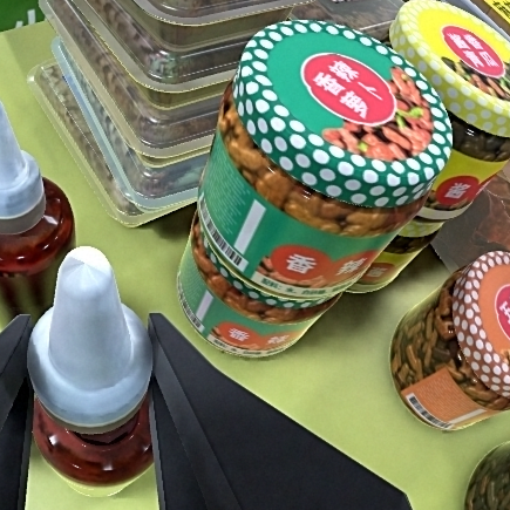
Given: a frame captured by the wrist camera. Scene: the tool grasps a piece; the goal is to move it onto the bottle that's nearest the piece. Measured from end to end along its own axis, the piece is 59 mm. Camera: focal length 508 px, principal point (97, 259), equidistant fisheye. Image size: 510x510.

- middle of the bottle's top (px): (102, 398)
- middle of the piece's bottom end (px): (91, 378)
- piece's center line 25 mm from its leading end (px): (89, 345)
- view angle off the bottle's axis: 13 degrees
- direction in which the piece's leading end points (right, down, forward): [0.00, 0.49, 0.87]
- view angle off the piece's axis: 16 degrees

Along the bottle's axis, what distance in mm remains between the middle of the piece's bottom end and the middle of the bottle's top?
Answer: Hard to tell from nearly end-on: about 17 to 34 mm. A look from the side would help.
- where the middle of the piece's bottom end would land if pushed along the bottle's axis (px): (91, 403)

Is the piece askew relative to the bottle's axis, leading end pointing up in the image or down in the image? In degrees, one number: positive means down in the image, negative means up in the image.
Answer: 0

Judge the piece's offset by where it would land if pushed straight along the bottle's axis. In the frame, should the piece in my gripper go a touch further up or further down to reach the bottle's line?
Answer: up

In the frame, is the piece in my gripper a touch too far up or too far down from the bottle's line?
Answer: down
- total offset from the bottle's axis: 3.6 mm
